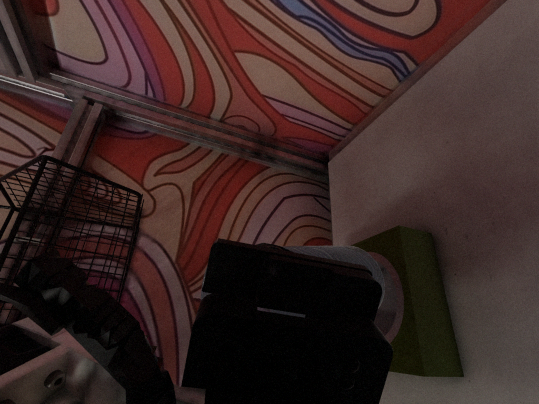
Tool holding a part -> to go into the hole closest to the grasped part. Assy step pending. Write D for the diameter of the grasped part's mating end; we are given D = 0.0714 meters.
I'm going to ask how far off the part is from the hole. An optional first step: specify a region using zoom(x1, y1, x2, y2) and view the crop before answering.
zoom(280, 184, 500, 404)
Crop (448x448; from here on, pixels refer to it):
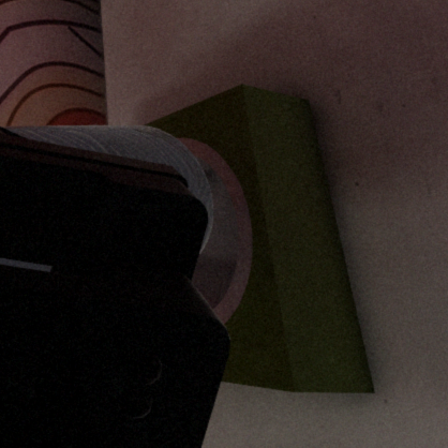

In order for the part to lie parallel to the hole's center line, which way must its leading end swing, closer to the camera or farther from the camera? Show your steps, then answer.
Leading end at (146, 196)
10 mm back along its center line: (134, 199)
If it were straight, that would be at (128, 193)
The difference has a component of 4.5 px closer to the camera
At about 1.32 px/mm, that's 4.5 / 1.32 = 3.4 mm
Its rear end leans asin(3.4 / 10) = 20° that way, so its leading end points farther from the camera
=> Closer

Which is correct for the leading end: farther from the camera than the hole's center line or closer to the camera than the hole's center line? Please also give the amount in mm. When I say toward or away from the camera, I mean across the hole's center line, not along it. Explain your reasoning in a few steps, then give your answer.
Leading end at (146, 196), hole at (176, 232)
Gap along the axis ≈ 13.6 mm
Pushed straight in, it lands at (169, 199)
Its miss has a component of 8.5 px farther from the camera
Scale that way ≈ 1.45 px/mm
Offset = 8.5 / 1.45 = 5.9 mm
=> 5.9 mm farther

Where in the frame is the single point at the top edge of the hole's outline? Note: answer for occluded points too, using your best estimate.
(179, 152)

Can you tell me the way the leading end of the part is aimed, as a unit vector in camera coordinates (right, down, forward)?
[0.74, 0.04, 0.67]

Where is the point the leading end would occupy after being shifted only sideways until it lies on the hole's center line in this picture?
(152, 229)
